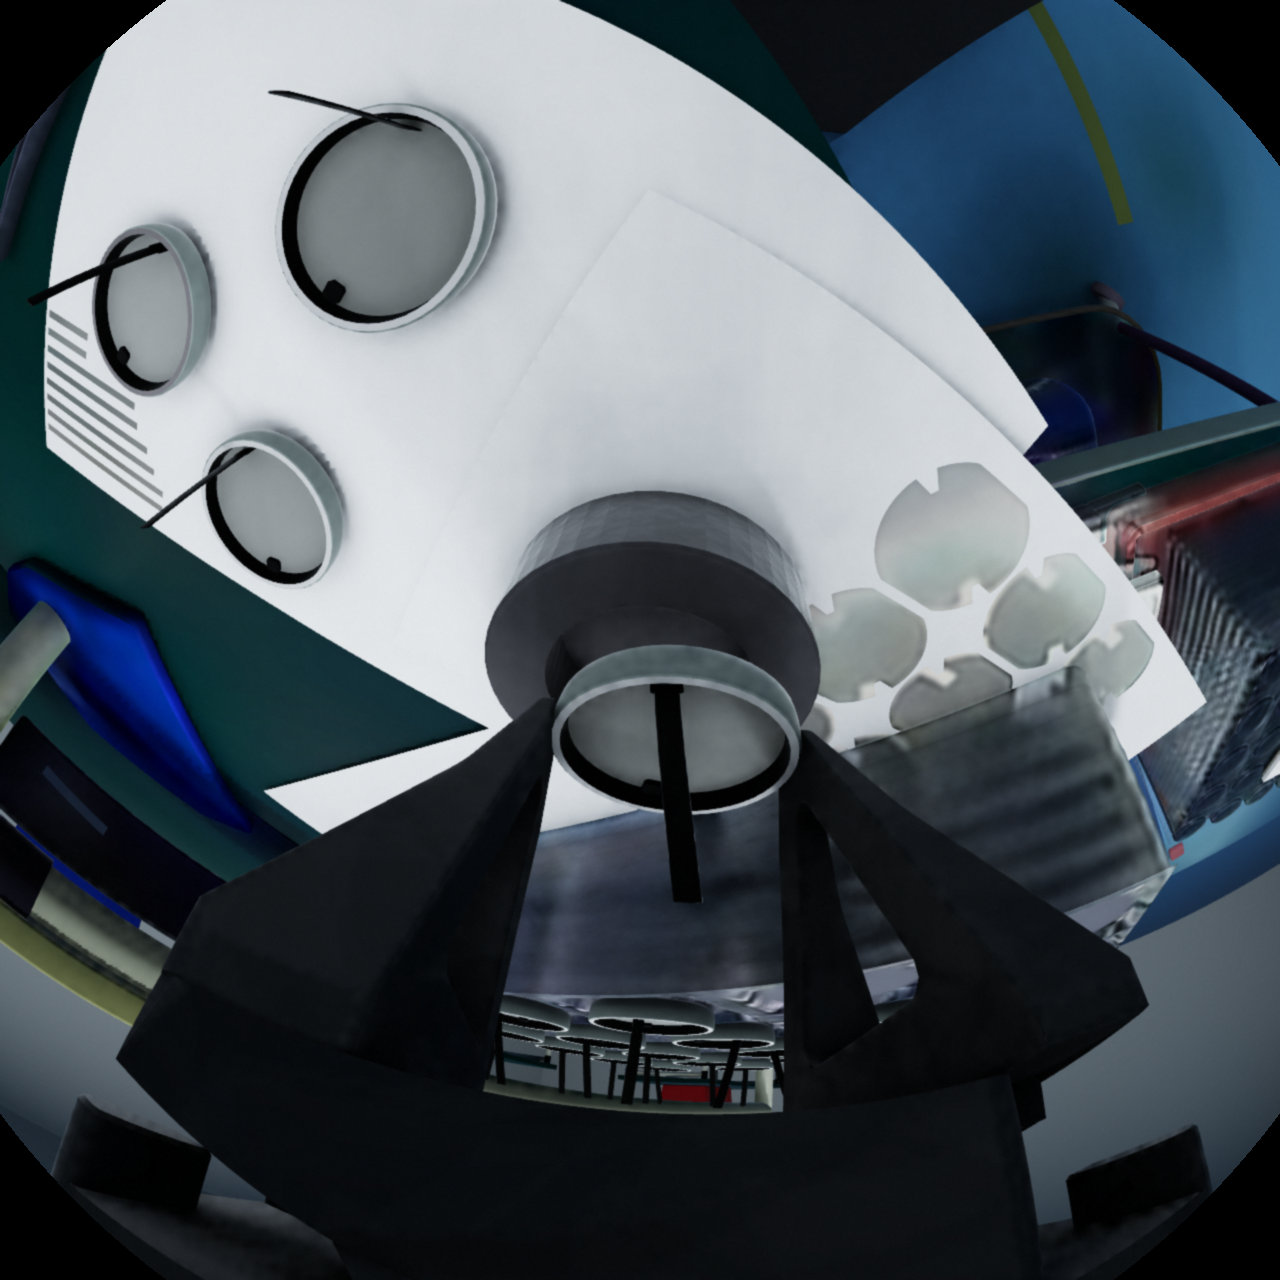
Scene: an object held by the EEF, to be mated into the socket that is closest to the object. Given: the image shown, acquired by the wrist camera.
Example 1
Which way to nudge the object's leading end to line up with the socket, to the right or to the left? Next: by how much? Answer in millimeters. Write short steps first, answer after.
Leading end at [677, 720], socket at [649, 689]
Gap along the axis ≈ 17.3 mm
Pushed straight in, it lands at [680, 660]
Its miss has a component of 28.8 px to the right
Scale that way ≈ 4.38 px/mm
Offset = 28.8 / 4.38 = 6.6 mm
Final answer: Left, 6.6 mm

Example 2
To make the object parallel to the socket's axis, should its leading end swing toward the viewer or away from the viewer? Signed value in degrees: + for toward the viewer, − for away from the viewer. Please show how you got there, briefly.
Leading end at [677, 720]
30 mm back along its center line: [664, 860]
If it were straight, that would be at [667, 857]
The difference has a component of 4.3 px away from the viewer
At about 2.49 px/mm, that's 4.3 / 2.49 = 1.7 mm
Its rear end leans asin(1.7 / 30) = 3° that way, so its leading end points toward the viewer
Final answer: -3

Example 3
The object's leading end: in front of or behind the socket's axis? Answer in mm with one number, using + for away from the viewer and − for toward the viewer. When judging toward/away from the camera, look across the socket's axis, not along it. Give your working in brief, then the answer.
Leading end at [677, 720], socket at [649, 689]
Gap along the axis ≈ 17.3 mm
Pushed straight in, it lands at [680, 660]
Its miss has a component of 32.0 px toward the viewer
Scale that way ≈ 3.06 px/mm
Offset = 32.0 / 3.06 = 10.5 mm
Final answer: -10.5

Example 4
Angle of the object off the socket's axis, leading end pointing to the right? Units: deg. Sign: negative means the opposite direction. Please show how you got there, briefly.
Leading end at [677, 720]
30 mm back along its center line: [664, 860]
If it were straight, that would be at [667, 857]
The difference has a component of 2.1 px to the left
At about 5.97 px/mm, that's 2.1 / 5.97 = 0.4 mm
Its rear end leans asin(0.4 / 30) = 1° that way, so its leading end points to the right
Final answer: 1

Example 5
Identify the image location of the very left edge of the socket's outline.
[545, 679]

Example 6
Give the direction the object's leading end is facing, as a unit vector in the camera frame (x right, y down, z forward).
[0.11, -0.71, 0.70]

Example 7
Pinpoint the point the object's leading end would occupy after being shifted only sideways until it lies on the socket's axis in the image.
[642, 748]
